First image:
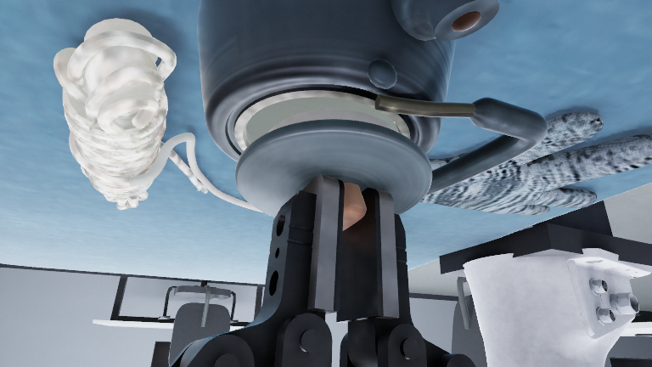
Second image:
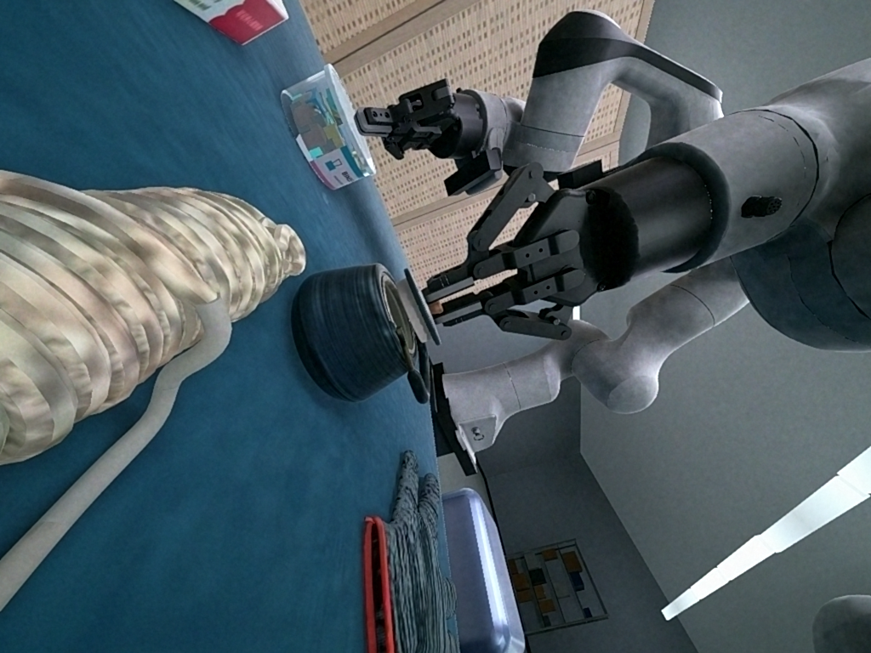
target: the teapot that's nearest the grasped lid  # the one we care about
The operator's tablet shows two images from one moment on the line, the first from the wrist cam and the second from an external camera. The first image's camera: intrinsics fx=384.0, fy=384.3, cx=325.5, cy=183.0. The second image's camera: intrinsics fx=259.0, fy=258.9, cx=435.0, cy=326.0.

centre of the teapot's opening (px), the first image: (322, 144)
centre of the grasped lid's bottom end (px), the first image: (333, 156)
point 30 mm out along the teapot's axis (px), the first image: (318, 228)
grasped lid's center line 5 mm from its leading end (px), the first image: (333, 169)
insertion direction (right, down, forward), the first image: [0.03, -0.92, 0.39]
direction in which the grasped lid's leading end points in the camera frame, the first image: [0.01, -0.86, 0.50]
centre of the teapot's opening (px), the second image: (400, 314)
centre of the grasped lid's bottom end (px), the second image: (409, 313)
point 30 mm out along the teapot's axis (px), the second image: (439, 301)
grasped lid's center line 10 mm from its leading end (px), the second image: (421, 307)
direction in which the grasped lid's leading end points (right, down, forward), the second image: [-0.92, 0.40, 0.00]
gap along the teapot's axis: 5.7 mm
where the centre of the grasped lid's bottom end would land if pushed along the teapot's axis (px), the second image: (402, 315)
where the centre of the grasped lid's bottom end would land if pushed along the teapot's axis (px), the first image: (333, 141)

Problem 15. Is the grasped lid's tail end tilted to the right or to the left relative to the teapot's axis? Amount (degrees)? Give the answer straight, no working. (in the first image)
1° right

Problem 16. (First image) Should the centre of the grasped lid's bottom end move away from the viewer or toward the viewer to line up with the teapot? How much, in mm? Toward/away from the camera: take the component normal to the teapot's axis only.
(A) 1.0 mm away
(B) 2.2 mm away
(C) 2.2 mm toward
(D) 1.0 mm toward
B

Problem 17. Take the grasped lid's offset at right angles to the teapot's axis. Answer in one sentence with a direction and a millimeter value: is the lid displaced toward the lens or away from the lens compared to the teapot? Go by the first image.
It is displaced 2.2 mm toward the lens.

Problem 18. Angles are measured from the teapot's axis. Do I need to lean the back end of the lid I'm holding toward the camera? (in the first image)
No.

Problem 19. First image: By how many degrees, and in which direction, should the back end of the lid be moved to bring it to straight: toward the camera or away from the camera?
7°, away from the camera

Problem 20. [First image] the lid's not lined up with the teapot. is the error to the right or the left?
to the right

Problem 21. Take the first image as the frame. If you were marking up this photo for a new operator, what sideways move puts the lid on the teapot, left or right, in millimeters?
Left, 3.8 mm

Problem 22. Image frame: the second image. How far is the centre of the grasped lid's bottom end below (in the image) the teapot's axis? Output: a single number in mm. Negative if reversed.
1.1

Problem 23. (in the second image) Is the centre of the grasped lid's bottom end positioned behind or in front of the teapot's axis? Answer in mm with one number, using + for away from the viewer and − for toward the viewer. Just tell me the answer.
4.3

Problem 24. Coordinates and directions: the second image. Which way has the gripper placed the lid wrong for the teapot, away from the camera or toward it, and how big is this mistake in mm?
Away from the camera, 4.3 mm.

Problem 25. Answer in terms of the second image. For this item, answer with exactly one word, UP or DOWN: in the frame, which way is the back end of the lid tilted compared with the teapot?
UP

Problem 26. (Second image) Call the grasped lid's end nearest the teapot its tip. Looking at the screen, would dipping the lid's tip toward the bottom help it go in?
No

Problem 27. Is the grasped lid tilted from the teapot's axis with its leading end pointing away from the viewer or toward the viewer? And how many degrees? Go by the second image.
6° toward
